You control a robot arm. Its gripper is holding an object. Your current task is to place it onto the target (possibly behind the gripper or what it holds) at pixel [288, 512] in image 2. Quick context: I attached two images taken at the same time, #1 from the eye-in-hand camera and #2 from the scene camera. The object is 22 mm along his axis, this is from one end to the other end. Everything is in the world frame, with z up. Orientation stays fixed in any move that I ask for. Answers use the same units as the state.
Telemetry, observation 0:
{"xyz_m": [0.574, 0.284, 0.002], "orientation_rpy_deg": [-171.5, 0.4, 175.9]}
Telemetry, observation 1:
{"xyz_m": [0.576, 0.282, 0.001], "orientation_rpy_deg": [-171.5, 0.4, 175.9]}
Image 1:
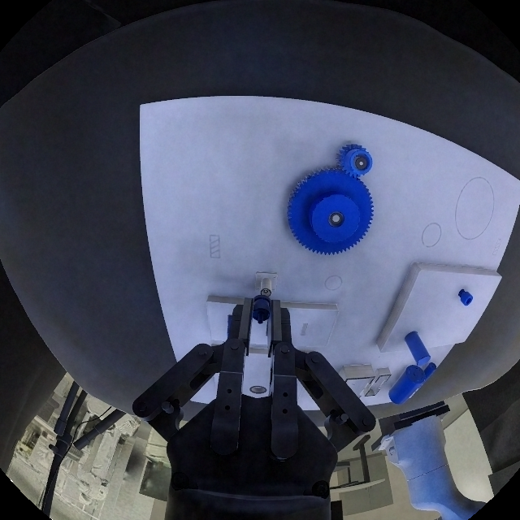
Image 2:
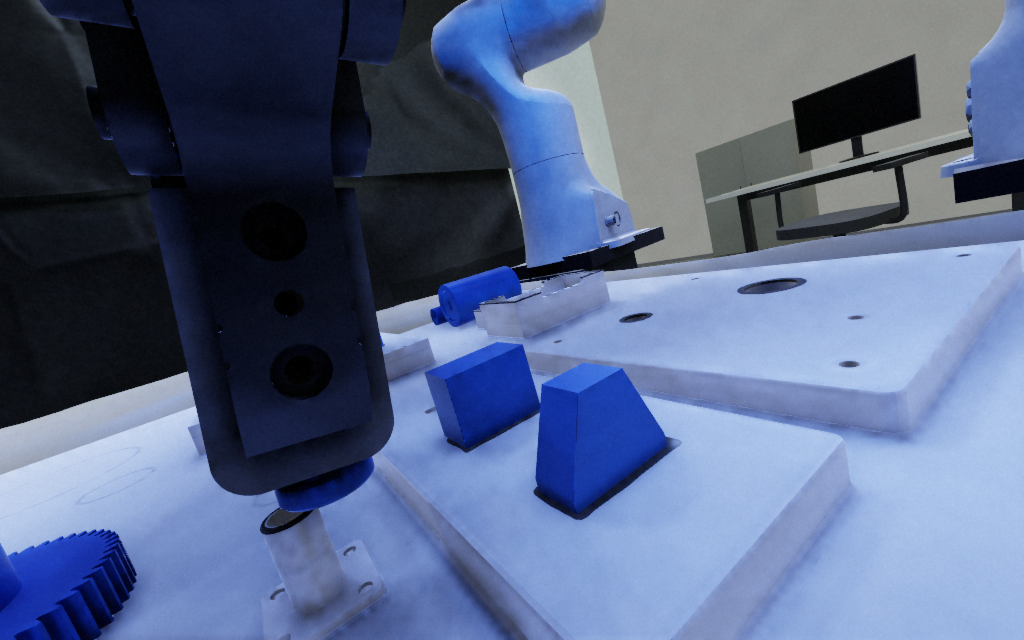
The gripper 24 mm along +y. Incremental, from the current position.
[0.000, 0.024, 0.000]
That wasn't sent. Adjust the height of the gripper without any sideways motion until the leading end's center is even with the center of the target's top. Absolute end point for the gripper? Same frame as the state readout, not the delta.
[0.576, 0.282, -0.001]
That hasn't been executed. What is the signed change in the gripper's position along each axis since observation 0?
[0.002, -0.002, -0.001]
